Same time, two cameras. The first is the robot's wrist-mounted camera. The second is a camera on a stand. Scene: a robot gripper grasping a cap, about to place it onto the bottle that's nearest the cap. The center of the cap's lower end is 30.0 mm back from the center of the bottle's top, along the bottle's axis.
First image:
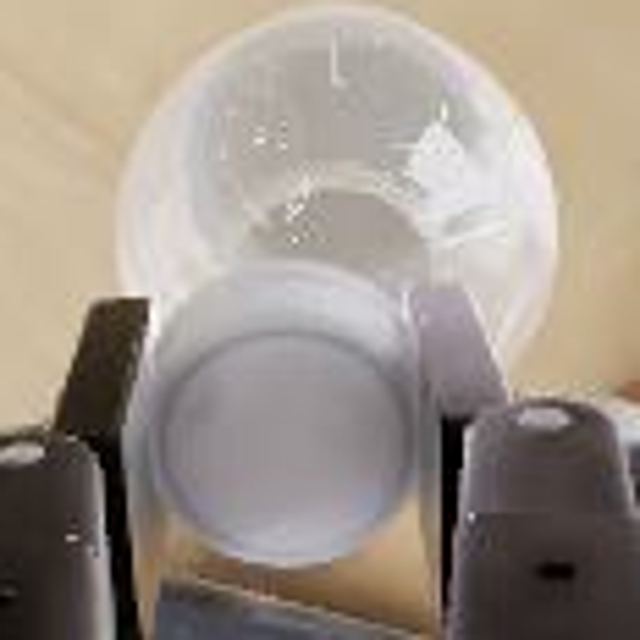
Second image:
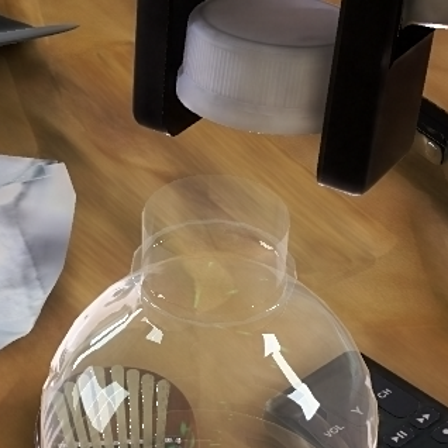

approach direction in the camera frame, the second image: [0.00, 0.71, 0.70]
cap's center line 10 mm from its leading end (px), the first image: [287, 435]
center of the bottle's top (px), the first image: [334, 277]
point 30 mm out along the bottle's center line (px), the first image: [332, 330]
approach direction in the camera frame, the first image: [0.06, -0.19, 0.98]
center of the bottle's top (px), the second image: [213, 265]
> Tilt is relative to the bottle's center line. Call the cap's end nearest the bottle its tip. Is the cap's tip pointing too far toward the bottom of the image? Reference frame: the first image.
No
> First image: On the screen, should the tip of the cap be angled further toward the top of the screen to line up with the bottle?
No
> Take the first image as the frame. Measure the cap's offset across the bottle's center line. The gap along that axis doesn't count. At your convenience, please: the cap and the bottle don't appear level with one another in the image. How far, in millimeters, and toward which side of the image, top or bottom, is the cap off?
Toward the bottom, 6.4 mm
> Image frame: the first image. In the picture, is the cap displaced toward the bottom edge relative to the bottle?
Yes
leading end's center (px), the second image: [269, 97]
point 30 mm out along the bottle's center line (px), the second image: [221, 107]
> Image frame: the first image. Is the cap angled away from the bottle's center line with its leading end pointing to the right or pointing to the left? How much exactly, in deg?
left, 2°
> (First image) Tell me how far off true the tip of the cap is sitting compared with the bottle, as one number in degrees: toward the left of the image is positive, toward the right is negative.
2°
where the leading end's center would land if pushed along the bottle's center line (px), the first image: [295, 329]
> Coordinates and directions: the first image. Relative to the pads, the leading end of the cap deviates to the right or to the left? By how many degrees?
0°
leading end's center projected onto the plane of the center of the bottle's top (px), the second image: [257, 255]
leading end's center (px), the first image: [286, 391]
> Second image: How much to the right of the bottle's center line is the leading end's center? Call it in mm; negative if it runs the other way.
7.1
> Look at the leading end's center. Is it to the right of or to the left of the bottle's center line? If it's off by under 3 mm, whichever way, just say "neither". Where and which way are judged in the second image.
right
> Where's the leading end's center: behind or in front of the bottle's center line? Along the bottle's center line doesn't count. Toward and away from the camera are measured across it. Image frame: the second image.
behind
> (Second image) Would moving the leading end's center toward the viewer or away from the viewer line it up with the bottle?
toward
